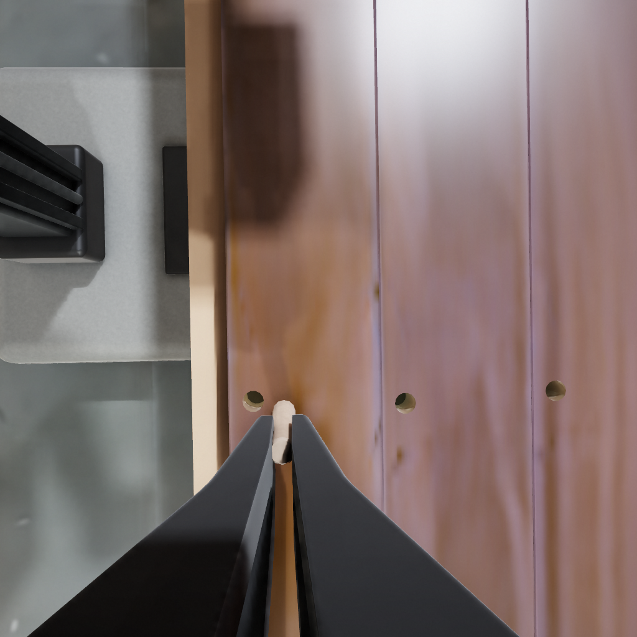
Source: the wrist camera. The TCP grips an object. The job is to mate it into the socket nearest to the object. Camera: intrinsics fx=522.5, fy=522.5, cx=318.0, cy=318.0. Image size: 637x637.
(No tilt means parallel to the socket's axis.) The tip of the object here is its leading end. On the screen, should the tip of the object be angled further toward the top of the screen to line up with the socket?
No
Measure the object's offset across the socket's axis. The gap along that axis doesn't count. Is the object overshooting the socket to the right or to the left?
right
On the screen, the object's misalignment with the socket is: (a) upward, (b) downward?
(b) downward
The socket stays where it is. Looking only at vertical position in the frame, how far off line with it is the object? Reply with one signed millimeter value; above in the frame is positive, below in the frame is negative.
-1.9 mm
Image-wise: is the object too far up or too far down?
Too far down
